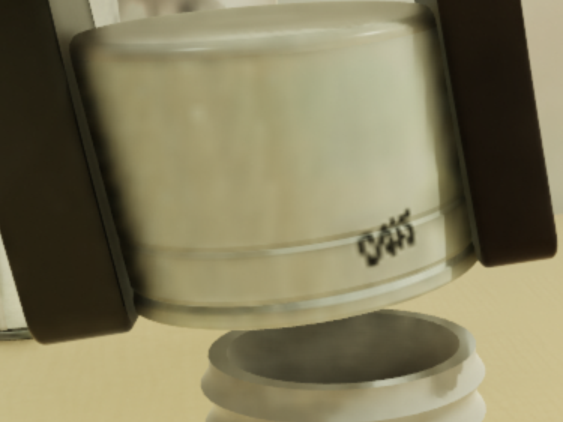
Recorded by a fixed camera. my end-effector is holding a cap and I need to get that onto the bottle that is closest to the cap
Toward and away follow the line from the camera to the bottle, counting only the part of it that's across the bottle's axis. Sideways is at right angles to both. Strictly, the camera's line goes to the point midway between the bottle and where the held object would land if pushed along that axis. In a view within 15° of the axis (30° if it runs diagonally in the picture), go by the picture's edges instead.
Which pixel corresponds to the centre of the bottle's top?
(346, 345)

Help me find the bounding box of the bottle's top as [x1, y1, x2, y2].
[206, 307, 476, 390]

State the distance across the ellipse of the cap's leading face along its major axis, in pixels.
358

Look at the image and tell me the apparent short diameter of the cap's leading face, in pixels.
97

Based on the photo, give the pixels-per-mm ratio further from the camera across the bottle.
3.2

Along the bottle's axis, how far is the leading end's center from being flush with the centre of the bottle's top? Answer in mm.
7.7 mm

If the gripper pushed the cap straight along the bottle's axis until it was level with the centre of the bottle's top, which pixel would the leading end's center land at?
(317, 345)

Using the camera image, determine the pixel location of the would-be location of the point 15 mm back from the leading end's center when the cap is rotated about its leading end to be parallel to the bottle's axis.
(302, 112)

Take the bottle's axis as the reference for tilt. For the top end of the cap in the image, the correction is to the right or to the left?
right

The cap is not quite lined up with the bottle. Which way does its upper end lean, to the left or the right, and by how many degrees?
To the left, 7°

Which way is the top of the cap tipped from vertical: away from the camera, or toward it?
toward

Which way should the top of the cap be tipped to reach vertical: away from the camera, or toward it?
away
